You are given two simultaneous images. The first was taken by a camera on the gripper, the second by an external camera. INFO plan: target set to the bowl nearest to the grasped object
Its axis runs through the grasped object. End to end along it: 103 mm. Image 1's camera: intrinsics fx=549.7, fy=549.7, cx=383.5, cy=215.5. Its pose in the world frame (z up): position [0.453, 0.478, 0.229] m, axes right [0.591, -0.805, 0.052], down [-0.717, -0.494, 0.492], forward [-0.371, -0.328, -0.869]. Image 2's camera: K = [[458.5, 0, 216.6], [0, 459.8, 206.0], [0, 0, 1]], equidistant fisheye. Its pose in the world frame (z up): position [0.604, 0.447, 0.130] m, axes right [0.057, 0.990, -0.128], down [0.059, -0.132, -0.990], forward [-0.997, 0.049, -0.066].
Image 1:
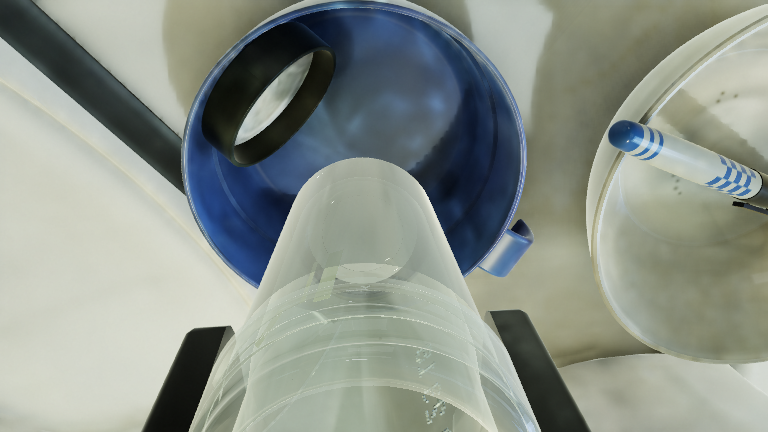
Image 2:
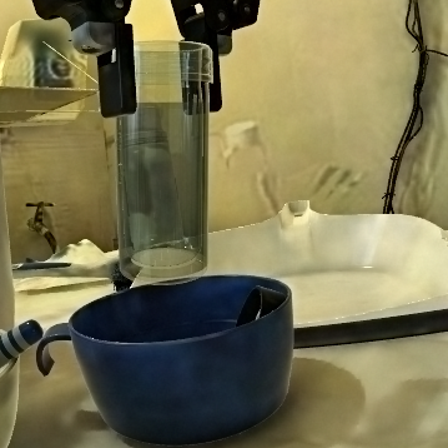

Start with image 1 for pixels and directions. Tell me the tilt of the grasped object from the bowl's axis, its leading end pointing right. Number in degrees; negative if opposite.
0

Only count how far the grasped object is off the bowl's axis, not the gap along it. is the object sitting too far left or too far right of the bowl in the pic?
too far right

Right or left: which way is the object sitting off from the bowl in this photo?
right

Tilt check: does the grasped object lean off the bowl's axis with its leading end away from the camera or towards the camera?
away

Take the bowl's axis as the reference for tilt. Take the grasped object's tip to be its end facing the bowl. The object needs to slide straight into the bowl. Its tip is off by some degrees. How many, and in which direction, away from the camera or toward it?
12 degrees, away from the camera.

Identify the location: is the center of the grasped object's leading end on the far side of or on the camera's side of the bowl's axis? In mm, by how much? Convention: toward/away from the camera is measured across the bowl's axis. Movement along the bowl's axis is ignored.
far side, 6.8 mm

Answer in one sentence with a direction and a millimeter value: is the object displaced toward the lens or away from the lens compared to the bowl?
It is displaced 6.8 mm away from the lens.
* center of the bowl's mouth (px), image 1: [357, 182]
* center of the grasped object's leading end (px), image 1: [362, 227]
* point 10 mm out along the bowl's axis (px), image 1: [357, 197]
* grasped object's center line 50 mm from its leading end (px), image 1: [363, 304]
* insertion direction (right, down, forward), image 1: [-0.05, -0.49, 0.87]
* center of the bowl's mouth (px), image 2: [178, 302]
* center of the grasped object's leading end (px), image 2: [163, 269]
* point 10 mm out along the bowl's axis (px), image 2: [175, 282]
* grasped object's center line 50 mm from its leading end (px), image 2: [162, 165]
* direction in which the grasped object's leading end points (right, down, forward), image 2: [-0.01, 0.98, 0.22]
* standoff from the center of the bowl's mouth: 15.9 mm
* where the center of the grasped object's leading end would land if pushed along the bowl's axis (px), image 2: [168, 301]
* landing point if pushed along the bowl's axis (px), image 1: [361, 201]

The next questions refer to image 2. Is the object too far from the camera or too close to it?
Too far from the camera, by 5.1 mm.

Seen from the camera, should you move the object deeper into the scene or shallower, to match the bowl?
Shallower

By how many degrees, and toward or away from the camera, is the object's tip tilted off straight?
10 degrees, away from the camera.
